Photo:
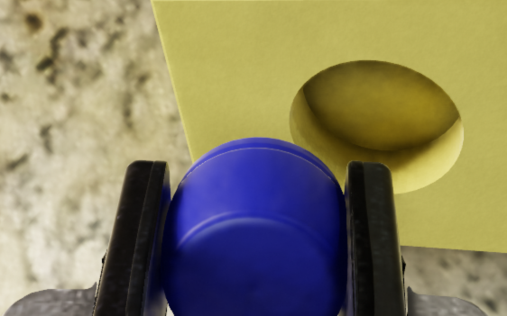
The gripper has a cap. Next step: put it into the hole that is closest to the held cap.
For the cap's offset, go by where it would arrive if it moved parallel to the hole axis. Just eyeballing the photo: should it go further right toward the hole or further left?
It should go further right.
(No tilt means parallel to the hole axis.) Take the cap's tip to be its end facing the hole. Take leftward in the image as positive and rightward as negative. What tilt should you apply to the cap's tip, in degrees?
-8°
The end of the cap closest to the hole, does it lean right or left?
It leans left.
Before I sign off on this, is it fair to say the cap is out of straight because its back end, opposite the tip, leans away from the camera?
No
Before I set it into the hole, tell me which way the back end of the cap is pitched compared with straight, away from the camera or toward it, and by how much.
Toward the camera by 15°
